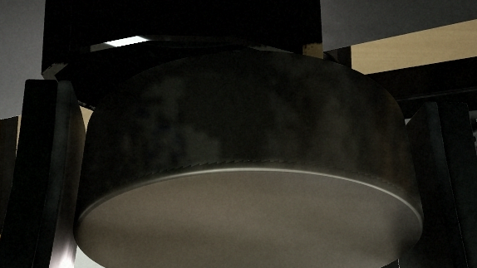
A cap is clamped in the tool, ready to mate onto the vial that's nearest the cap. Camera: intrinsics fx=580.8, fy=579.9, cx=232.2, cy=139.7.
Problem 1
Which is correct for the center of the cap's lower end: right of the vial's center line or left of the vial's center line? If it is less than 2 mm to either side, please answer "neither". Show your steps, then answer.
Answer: Leading end at (245, 147), vial at (185, 88)
Gap along the axis ≈ 10.4 mm
Pushed straight on, it lands at (244, 90)
Its miss has a component of 58.9 px right
Scale that way ≈ 5.64 px/mm
Offset = 58.9 / 5.64 = 10.4 mm
Answer: right
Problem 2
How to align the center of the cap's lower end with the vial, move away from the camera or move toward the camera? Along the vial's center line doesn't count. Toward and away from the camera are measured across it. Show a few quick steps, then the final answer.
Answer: Leading end at (245, 147), vial at (185, 88)
Gap along the axis ≈ 10.4 mm
Pushed straight on, it lands at (244, 90)
Its miss has a component of 2.4 px away from the camera
Scale that way ≈ 1.71 px/mm
Offset = 2.4 / 1.71 = 1.4 mm
Answer: toward
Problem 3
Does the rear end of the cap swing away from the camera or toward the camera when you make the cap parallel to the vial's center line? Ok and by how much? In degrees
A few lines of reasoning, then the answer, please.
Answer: If it were straight, the cap would be seen about 78° from end-on
It's seen about 61° from end-on
Its rear end leans 78 - 61 = 17° toward the camera, so its leading end points away from the camera
Answer: away, 17°
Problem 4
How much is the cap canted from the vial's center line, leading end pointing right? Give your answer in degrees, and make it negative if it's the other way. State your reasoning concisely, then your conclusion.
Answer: Leading end at (245, 147)
10 mm back along its center line: (246, 200)
If it were straight, that would be at (246, 204)
The difference has a component of 0.6 px left
At about 5.92 px/mm, that's 0.6 / 5.92 = 0.1 mm
Its rear end leans asin(0.1 / 10) = 1° that way, so its leading end points right
Answer: 1
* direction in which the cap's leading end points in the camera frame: [-0.01, -0.87, 0.50]
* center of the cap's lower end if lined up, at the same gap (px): (185, 146)
